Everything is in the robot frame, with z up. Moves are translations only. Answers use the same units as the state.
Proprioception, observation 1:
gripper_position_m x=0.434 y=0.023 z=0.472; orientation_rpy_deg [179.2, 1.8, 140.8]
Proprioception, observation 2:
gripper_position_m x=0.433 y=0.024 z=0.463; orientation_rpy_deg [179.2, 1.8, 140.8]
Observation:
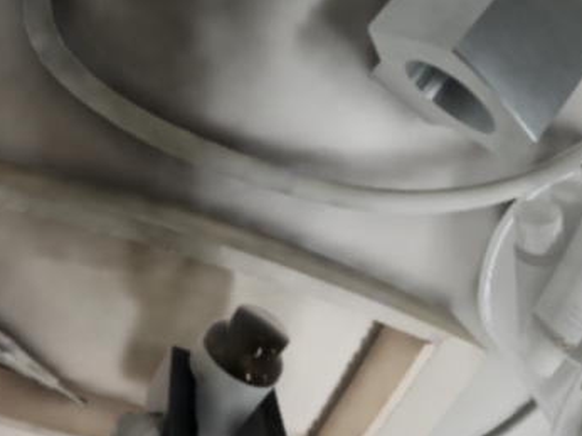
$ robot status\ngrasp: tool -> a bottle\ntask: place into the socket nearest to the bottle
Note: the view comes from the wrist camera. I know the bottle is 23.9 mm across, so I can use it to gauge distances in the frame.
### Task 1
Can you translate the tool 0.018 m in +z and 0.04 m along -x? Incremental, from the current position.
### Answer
x=-0.040 y=0.000 z=0.018
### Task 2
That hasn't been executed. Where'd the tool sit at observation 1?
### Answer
x=0.434 y=0.023 z=0.472
